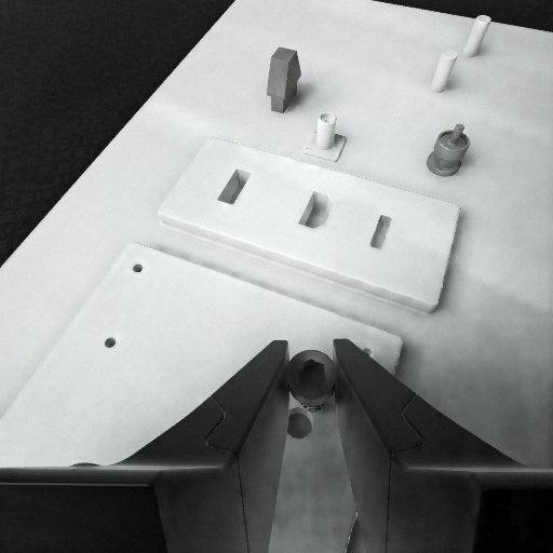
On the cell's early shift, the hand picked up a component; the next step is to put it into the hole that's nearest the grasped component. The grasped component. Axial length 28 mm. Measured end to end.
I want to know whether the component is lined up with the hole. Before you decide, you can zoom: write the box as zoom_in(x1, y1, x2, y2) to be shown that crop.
zoom_in(270, 350, 390, 470)
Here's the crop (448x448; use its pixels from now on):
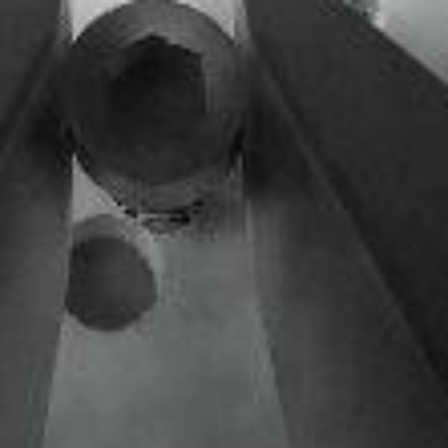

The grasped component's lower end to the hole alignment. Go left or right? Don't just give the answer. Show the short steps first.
Lower end at [158, 182], hole at [107, 270]
Gap along the axis ≈ 1.0 mm
Pushed straight in, it lands at [157, 185]
Its miss has a component of 53.5 px right
Scale that way ≈ 11.99 px/mm
Offset = 53.5 / 11.99 = 4.5 mm
Answer: left

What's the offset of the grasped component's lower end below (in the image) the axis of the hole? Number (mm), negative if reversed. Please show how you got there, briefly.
Lower end at [158, 182], hole at [107, 270]
Gap along the axis ≈ 1.0 mm
Pushed straight in, it lands at [157, 185]
Its miss has a component of 85.1 px up in the image
Scale that way ≈ 12.43 px/mm
Offset = 85.1 / 12.43 = 6.8 mm
Answer: -6.8

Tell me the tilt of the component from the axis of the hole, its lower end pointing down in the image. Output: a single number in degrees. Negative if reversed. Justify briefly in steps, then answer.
Lower end at [158, 182]
20 mm back along its center line: [155, 119]
If it were straight, that would be at [173, 119]
The difference has a component of 0.1 px down in the image
At about 13.86 px/mm, that's 0.1 / 13.86 = 0.0 mm
Its rear end leans asin(0.0 / 20) = 0° that way
Answer: 0

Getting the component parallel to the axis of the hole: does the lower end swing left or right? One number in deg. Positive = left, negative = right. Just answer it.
+4

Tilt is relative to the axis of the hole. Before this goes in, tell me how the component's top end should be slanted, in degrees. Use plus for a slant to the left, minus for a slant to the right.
-4°
